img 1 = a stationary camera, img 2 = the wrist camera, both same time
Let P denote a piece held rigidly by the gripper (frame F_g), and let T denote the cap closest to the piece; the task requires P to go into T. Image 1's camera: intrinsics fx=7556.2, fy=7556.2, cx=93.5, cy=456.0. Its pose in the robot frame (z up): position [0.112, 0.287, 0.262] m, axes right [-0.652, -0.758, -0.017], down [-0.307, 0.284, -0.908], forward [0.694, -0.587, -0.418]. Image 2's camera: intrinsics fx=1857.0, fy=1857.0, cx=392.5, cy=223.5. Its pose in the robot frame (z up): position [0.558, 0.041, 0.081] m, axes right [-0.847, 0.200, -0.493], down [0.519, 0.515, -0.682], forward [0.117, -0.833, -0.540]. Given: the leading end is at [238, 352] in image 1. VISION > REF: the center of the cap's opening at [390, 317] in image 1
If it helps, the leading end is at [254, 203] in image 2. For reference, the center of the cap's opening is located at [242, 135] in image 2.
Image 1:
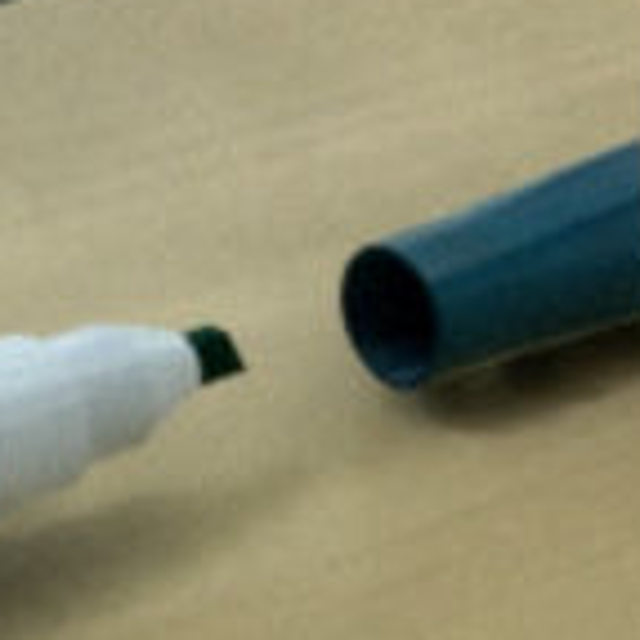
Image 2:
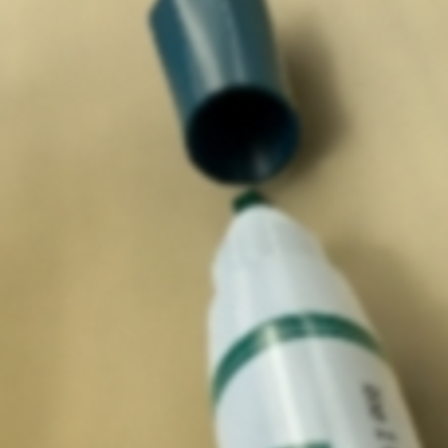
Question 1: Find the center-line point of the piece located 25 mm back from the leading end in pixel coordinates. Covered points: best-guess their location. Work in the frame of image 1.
[34, 424]
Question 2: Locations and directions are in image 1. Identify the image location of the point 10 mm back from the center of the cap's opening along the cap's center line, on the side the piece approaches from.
[312, 345]
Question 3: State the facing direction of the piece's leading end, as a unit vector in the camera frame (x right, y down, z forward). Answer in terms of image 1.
[0.76, -0.27, 0.60]
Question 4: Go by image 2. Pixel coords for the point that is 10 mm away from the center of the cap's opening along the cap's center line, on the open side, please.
[253, 175]
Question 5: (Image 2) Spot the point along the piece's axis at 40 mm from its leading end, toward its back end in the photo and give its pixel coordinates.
[310, 408]
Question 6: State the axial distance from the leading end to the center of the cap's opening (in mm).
19.3 mm
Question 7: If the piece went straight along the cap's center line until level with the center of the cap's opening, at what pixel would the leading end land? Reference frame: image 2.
[233, 124]
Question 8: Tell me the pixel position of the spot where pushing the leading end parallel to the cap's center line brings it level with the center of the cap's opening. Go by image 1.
[390, 298]
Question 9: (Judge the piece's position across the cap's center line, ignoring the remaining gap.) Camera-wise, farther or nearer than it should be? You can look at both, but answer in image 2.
Nearer
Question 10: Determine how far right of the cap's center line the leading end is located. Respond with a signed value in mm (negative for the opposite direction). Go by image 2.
-0.7
